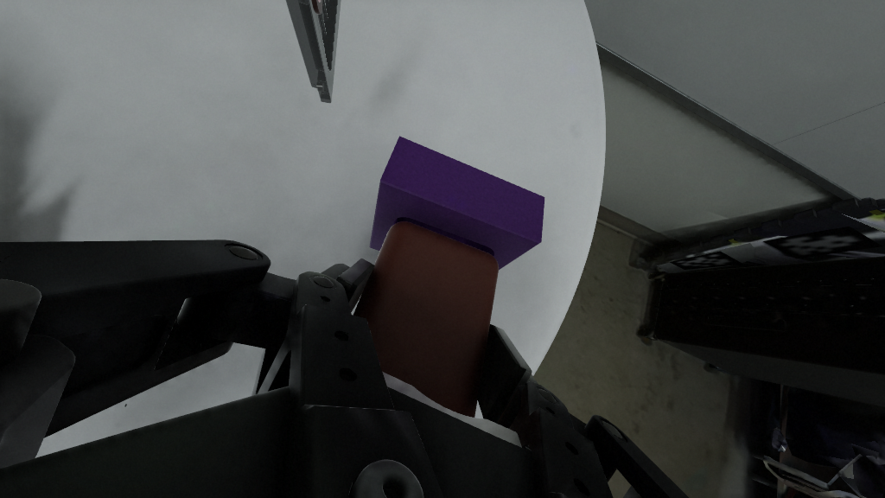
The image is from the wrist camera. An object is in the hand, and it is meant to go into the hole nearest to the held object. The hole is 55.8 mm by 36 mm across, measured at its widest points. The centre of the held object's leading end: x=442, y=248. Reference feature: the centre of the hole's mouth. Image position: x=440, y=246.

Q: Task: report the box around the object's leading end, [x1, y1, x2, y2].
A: [393, 216, 497, 273]
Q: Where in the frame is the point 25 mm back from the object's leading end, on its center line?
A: x=428, y=293
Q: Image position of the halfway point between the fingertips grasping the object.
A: x=425, y=309
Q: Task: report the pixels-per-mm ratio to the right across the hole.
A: 1.8
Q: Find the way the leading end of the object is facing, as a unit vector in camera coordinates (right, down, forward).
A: [0.24, -0.84, 0.49]
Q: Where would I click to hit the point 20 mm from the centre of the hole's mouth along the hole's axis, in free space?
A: x=431, y=279
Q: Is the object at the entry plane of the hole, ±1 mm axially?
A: no
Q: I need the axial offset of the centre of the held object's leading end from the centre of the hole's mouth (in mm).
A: 6.6
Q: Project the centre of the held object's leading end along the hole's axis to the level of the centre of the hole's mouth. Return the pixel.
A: x=444, y=237
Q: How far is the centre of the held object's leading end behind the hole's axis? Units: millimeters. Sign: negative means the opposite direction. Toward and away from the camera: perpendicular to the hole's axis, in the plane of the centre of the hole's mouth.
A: -12.1
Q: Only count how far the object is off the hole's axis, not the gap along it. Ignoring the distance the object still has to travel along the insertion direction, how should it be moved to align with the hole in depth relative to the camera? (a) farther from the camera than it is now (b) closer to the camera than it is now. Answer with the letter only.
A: a
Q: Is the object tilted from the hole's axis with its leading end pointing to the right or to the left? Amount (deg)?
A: 1.2 degrees right
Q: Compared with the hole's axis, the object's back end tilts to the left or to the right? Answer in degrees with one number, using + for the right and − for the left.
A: -1.2
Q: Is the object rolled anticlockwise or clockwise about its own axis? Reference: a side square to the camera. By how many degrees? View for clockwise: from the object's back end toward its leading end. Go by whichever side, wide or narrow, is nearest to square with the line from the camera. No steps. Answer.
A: 10.0 degrees clockwise
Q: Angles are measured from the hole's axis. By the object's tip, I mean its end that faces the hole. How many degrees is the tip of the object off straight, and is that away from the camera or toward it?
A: 2.3°, away from the camera
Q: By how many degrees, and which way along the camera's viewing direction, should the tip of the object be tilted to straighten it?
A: 2.3° toward the camera
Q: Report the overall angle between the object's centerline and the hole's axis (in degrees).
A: 2.6
